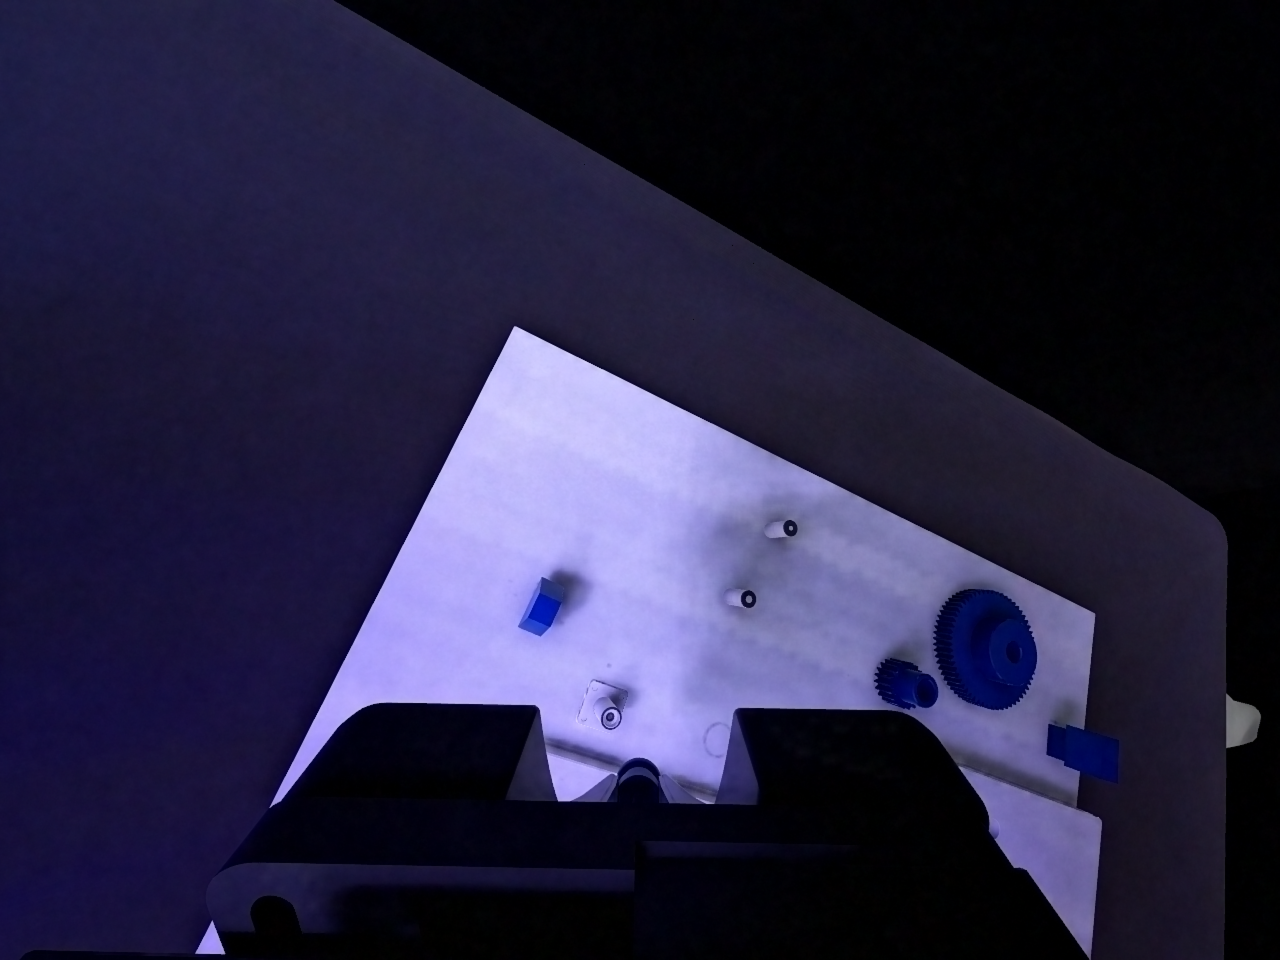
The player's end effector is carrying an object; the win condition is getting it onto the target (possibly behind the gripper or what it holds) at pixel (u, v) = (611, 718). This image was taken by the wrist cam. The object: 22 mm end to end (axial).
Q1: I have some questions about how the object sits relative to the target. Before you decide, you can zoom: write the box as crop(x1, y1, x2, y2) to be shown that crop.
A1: crop(540, 680, 720, 860)
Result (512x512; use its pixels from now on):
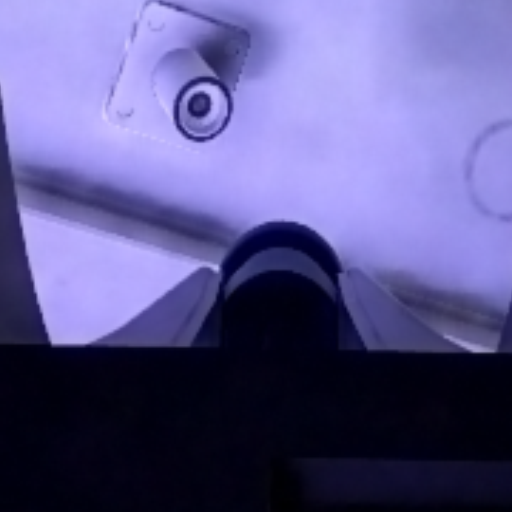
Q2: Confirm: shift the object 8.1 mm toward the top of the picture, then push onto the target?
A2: Not yet. Swing the object's back end 17° to the right and 4° toward the bottom of the picture, pivoting on its leading end. Then make that move, and slide it straight on.
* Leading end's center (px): [281, 292]
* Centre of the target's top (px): [203, 109]
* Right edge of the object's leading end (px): [347, 290]
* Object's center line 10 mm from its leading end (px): [281, 328]
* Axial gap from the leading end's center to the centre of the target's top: 37.0 mm
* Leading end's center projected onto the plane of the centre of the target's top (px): [203, 172]
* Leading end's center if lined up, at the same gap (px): [280, 213]
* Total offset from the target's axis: 8.1 mm
